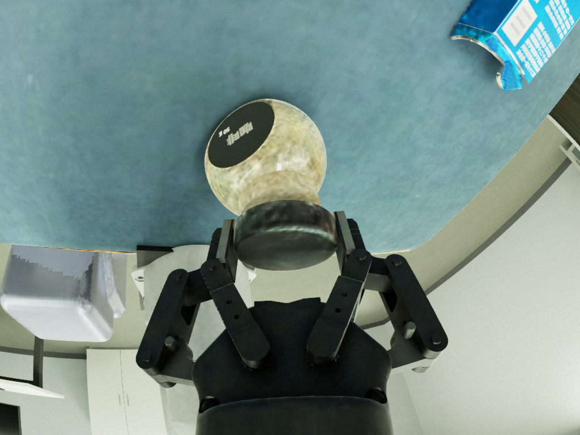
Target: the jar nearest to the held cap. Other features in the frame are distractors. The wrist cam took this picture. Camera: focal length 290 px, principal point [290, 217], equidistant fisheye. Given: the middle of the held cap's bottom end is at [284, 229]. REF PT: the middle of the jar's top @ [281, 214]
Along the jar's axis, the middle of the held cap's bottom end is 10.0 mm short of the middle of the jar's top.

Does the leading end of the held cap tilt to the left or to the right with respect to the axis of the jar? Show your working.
Leading end at [284, 229]
10 mm back along its center line: [285, 243]
If it were straight, that would be at [288, 242]
The difference has a component of 3.2 px to the left
At about 1.61 px/mm, that's 3.2 / 1.61 = 2.0 mm
Its back end leans asin(2.0 / 10) = 12° that way, so its leading end points to the right
Answer: Right
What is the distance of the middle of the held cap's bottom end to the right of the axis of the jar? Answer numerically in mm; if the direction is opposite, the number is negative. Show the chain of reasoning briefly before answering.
Leading end at [284, 229], jar at [281, 214]
Gap along the axis ≈ 10.0 mm
Pushed straight on, it lands at [281, 216]
Its miss has a component of 0.8 px to the left
Scale that way ≈ 1.53 px/mm
Offset = 0.8 / 1.53 = 0.5 mm
Answer: -0.5
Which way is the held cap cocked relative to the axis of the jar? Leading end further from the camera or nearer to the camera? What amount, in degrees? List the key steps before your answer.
Leading end at [284, 229]
10 mm back along its center line: [285, 243]
If it were straight, that would be at [288, 242]
The difference has a component of 0.4 px further from the camera
At about 0.82 px/mm, that's 0.4 / 0.82 = 0.5 mm
Its back end leans asin(0.5 / 10) = 3° that way, so its leading end points nearer to the camera
Answer: 3 degrees nearer
